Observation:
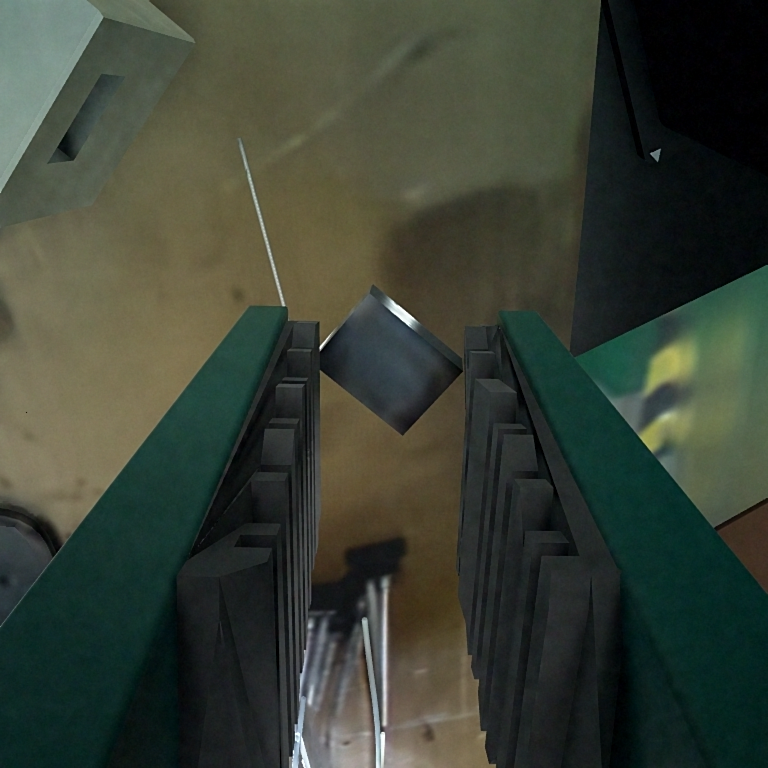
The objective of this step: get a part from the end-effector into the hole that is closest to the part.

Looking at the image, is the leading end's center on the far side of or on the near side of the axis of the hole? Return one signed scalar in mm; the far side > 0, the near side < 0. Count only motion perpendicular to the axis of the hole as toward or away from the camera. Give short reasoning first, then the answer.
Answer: Leading end at x=342, y=322, hole at x=86, y=119
Gap along the axis ≈ 35.0 mm
Pushed straight in, it lands at x=72, y=107
Its miss has a component of 18.5 px to the near side
Scale that way ≈ 3.67 px/mm
Offset = 18.5 / 3.67 = 5.0 mm
So: -5.0

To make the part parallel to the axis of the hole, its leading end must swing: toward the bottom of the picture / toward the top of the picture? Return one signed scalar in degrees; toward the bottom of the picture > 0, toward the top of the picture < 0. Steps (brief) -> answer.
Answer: Leading end at x=342, y=322
10 mm back along its center line: x=412, y=380
If it were straight, that would be at x=412, y=379
The difference has a component of 1.0 px toward the bottom of the picture
At about 9.03 px/mm, that's 1.0 / 9.03 = 0.1 mm
Its tail end leans asin(0.1 / 10) = 1° that way, so its leading end points toward the top of the picture
So: 1

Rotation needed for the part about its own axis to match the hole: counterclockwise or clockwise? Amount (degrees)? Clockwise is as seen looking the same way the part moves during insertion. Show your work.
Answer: Across its leading end, its midline runs from x=313, y=356 to x=371, y=288
Matched to the hole, that would run from x=314, y=355 to x=371, y=288
So it's rolled about 1° clockwise
So: Counterclockwise, 1°

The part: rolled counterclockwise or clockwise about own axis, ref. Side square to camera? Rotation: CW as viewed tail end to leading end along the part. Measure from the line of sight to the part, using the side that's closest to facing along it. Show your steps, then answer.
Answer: Across its leading end, its midline runs from x=313, y=356 to x=371, y=288
Square to the camera, that would run from x=313, y=358 to x=371, y=287
So it's rolled about 16° counterclockwise
So: Counterclockwise

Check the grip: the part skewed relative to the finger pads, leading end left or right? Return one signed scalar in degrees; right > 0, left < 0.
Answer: -51

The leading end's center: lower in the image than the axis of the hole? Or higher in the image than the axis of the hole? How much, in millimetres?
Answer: 0.0 mm

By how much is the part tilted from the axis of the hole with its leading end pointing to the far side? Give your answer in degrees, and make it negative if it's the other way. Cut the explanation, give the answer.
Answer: -1

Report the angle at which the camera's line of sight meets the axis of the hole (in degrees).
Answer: 71°
